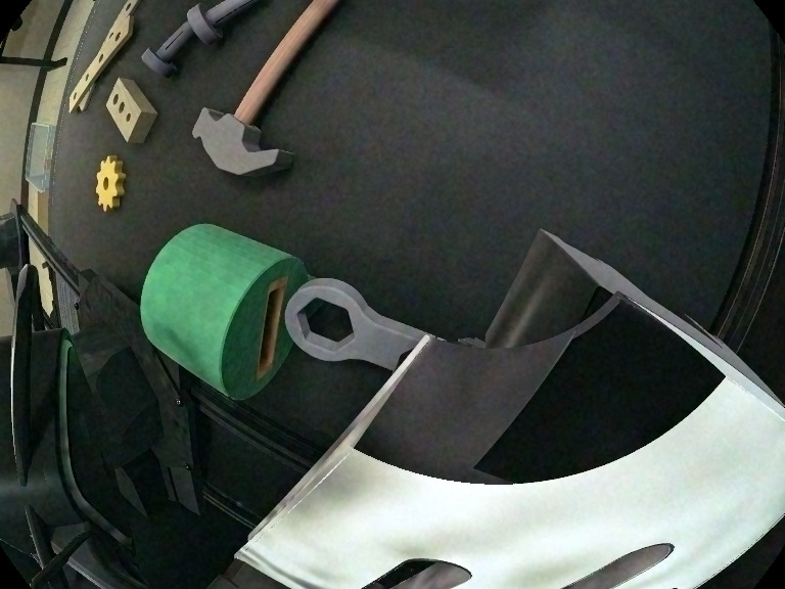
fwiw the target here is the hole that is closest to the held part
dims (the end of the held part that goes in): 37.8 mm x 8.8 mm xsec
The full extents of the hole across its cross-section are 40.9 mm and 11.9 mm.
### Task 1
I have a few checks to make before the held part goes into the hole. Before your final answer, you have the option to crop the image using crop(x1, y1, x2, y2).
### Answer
crop(200, 190, 470, 460)
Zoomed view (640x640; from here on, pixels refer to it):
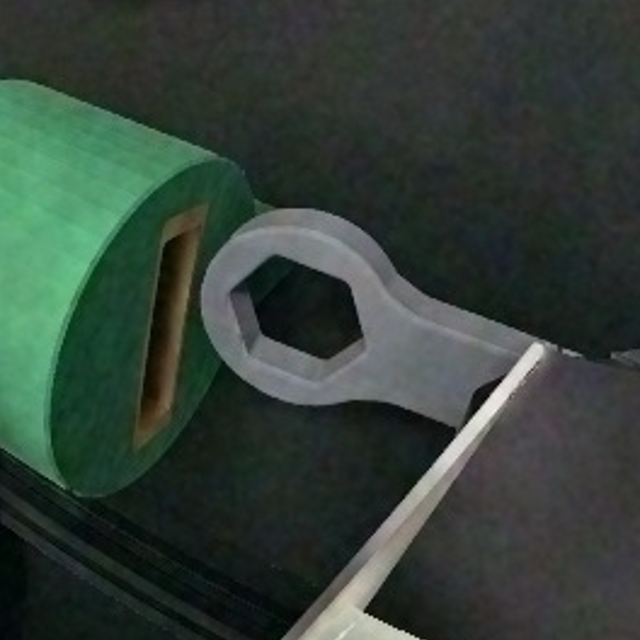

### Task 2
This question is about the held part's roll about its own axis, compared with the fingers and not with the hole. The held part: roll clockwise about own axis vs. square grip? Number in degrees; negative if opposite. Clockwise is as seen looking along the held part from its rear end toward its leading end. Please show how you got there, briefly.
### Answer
Across its leading end, its midline runs from x=203, y=307 to x=216, y=243
Square in the fingers, that would run from x=202, y=308 to x=216, y=242
So it's rolled about 2° counterclockwise
=> -2

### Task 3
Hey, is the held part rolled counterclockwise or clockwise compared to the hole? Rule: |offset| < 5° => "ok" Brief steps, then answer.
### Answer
Across its leading end, its midline runs from x=203, y=307 to x=216, y=243
Matched to the hole, that would run from x=201, y=309 to x=218, y=241
So it's rolled about 7° counterclockwise
=> Counterclockwise

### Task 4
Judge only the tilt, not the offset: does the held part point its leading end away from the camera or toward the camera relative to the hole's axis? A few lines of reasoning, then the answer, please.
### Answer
If it were straight, the held part would be seen about 67° from end-on
It's seen about 76° from end-on
Its rear end leans 76 - 67 = 9° away from the camera, so its leading end points toward the camera
=> Toward

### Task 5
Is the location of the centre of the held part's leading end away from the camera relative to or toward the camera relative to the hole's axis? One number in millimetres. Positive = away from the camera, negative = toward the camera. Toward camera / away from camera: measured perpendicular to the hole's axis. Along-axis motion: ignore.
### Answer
3.2

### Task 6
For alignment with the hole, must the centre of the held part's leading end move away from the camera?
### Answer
No

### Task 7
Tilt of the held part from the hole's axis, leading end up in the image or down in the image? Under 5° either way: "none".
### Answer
none
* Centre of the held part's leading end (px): x=209, y=276
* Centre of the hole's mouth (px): x=166, y=333
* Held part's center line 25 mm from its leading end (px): x=332, y=324
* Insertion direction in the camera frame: [-0.92, -0.36, 0.12]
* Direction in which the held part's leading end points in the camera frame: [-0.94, -0.35, -0.04]
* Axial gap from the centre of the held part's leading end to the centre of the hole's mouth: 1.7 mm
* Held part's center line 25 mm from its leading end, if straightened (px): x=327, y=328
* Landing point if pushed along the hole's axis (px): x=201, y=272
